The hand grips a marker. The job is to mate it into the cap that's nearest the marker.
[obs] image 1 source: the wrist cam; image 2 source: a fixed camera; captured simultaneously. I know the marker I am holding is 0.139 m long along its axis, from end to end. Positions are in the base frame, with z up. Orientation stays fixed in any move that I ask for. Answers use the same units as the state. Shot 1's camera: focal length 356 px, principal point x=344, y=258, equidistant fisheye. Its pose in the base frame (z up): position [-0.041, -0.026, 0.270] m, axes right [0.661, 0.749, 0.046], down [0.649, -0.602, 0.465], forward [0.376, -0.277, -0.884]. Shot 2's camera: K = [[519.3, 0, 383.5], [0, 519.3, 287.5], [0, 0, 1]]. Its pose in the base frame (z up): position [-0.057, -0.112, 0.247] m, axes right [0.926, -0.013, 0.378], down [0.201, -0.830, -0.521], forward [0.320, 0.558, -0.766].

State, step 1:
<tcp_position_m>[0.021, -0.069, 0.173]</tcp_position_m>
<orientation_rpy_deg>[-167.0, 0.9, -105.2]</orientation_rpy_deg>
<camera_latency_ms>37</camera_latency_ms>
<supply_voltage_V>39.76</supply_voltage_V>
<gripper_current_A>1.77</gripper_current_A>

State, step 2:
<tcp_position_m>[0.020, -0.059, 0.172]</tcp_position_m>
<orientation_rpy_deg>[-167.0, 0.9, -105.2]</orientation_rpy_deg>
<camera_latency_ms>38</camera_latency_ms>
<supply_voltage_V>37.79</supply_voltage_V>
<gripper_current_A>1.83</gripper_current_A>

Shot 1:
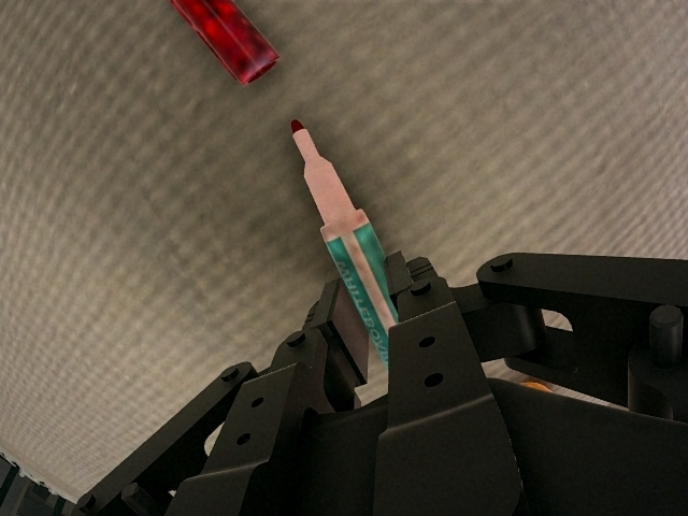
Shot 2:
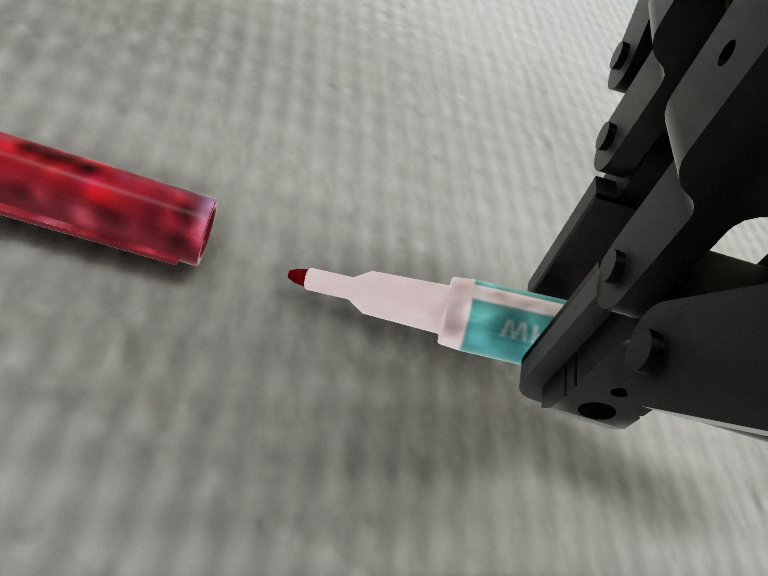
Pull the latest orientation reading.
[-167.0, 0.9, -105.2]
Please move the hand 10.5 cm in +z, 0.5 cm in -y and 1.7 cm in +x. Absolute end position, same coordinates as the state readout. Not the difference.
[0.037, -0.064, 0.277]
